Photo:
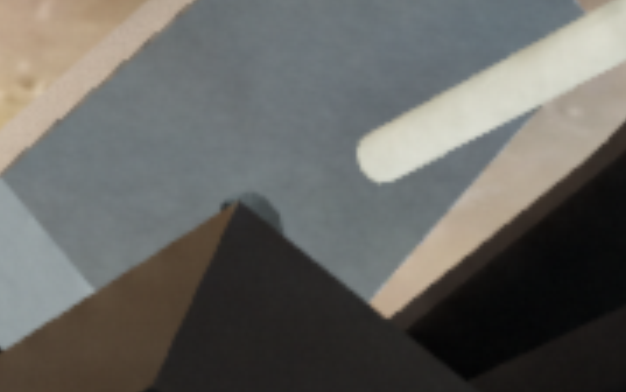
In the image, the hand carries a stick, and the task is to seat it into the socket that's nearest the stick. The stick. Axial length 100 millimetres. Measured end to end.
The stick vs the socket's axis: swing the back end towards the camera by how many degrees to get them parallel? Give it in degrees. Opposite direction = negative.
0
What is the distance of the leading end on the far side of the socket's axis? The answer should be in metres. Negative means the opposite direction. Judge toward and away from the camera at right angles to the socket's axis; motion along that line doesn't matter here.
0.0071
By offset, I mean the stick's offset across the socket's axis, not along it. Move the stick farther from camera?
No
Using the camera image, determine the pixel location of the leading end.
(378, 158)
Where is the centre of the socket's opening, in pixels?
(251, 228)
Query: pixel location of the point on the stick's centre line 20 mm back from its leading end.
(510, 87)
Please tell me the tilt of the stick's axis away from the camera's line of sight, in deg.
40
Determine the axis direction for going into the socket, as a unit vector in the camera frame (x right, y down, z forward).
[-0.56, 0.38, 0.74]
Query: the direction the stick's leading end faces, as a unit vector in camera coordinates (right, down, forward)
[-0.56, 0.38, 0.74]
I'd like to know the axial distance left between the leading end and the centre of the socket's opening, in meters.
0.0128
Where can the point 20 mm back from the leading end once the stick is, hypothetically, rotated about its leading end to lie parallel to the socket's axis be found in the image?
(511, 87)
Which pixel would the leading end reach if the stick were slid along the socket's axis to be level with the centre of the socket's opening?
(302, 198)
